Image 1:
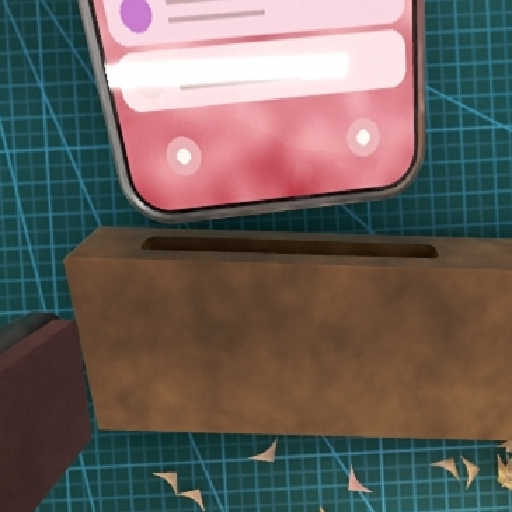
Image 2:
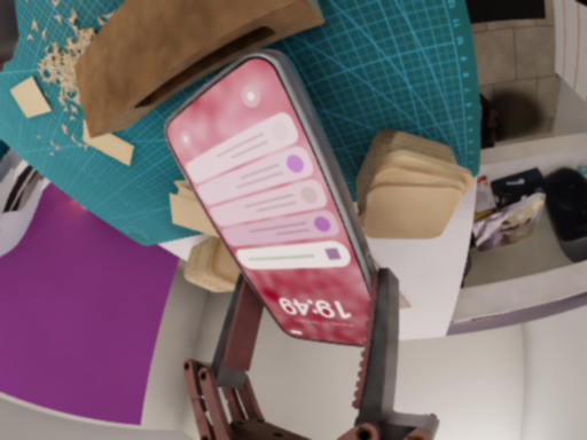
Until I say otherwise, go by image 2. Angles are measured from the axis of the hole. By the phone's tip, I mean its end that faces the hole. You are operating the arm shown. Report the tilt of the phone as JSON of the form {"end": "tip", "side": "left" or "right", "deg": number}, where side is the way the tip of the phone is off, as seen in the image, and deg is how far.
{"end": "tip", "side": "left", "deg": 8}
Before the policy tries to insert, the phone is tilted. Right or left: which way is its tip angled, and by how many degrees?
Left, 8 degrees
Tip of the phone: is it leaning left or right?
Left.
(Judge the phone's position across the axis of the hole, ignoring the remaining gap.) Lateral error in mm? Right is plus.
3.8 mm
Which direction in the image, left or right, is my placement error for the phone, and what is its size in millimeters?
Right, 3.8 mm
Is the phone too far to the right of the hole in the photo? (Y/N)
Y
